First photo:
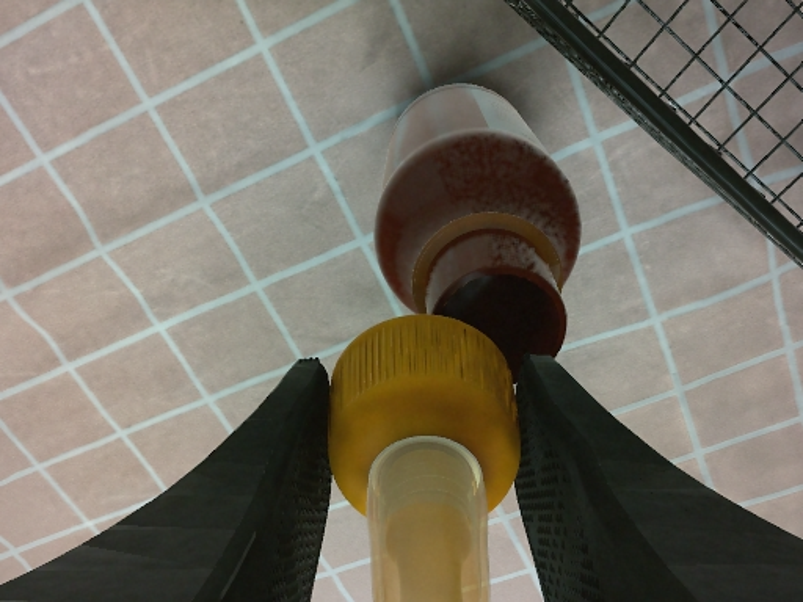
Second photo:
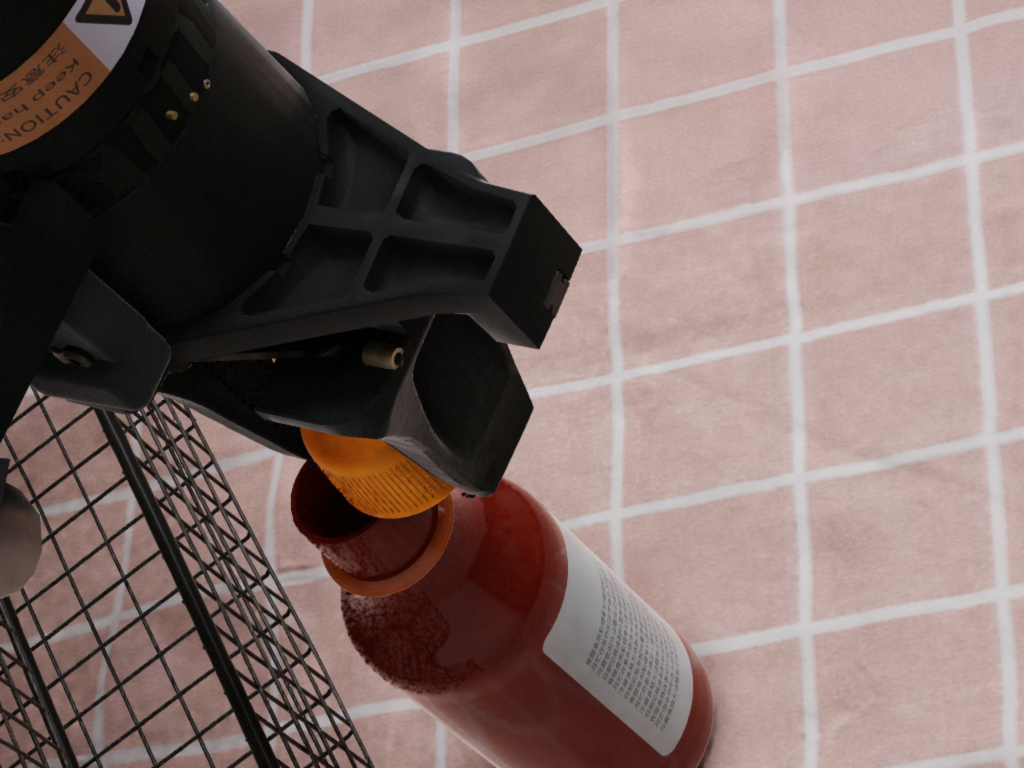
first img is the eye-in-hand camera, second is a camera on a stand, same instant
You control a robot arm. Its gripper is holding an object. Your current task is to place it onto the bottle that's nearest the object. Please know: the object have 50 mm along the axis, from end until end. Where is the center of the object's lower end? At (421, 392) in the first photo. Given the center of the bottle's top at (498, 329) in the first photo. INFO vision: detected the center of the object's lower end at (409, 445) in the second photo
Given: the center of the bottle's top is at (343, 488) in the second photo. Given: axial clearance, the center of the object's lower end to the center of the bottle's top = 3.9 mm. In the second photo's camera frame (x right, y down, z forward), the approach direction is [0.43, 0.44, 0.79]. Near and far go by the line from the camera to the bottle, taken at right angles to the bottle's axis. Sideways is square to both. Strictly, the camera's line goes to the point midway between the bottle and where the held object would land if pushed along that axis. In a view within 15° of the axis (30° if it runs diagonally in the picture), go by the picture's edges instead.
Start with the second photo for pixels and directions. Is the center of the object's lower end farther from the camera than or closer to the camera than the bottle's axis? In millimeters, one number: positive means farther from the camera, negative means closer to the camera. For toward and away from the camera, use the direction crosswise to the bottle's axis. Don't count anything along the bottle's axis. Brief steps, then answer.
The second photo: leading end at (409, 445), bottle at (343, 488)
The first photo: leading end at (421, 392), bottle at (498, 329)
Let g be the gap along the axis, d the offset away from the second photo's camera, and s the offset downward in the second photo
s ≈ -15.2 mm
In the second photo it looks -4.1 mm out along the axis: 0.63 g + 0.78 d + 0.02 s = -4.1
In the first photo it looks -15.8 mm across the axis (right is positive): 0.79 d + 0.62 s = -15.8
Solving: g = 4.0 mm, d = -8.1 mm
=> -8.1
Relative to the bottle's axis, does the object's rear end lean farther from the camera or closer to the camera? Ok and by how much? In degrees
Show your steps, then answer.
If it were straight, the object would be seen about 39° from end-on
It's seen about 40° from end-on
Its rear end leans 40 - 39 = 1° farther from the camera, so its leading end points closer to the camera
=> farther, 1 deg
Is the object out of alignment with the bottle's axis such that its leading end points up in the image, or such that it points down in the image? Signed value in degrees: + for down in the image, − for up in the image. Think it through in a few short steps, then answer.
Leading end at (409, 445)
10 mm back along its center line: (385, 422)
If it were straight, that would be at (385, 423)
The difference has a component of 0.9 px up in the image
At about 5.15 px/mm, that's 0.9 / 5.15 = 0.2 mm
Its rear end leans asin(0.2 / 10) = 1° that way, so its leading end points down in the image
=> 1
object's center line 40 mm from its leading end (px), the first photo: (427, 580)
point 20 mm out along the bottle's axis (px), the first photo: (513, 393)
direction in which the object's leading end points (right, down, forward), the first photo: [0.01, -0.46, 0.89]
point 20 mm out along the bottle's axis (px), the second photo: (294, 445)
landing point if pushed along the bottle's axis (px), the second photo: (418, 453)
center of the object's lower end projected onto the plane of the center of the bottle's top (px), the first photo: (421, 380)
